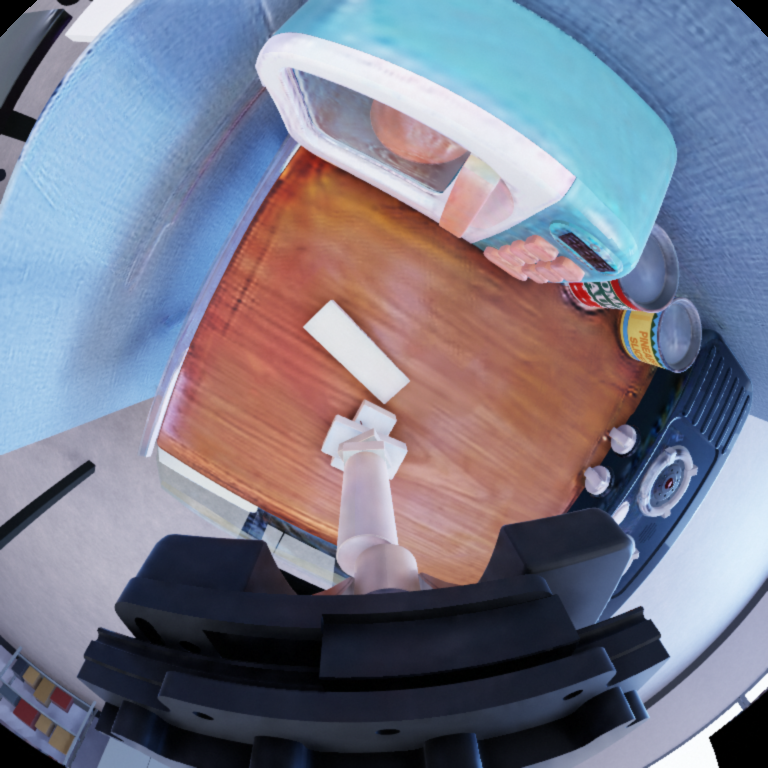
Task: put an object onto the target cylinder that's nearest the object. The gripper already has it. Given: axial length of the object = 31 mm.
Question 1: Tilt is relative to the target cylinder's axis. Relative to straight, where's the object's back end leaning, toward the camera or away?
It's leaning toward the camera.

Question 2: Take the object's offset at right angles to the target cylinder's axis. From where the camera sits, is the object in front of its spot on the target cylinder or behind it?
behind

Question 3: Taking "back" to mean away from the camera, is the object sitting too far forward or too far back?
too far back
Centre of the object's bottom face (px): (385, 566)
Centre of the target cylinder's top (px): (368, 559)
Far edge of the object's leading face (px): (385, 588)
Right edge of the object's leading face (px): (416, 565)
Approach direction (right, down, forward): [-0.04, -0.25, 0.97]
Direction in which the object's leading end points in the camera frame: [-0.03, -0.18, 0.98]
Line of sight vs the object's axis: 39.9 degrees
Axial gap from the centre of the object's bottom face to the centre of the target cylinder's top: 1.9 mm
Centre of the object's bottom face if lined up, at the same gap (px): (368, 561)
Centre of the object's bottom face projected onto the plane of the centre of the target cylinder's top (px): (385, 564)
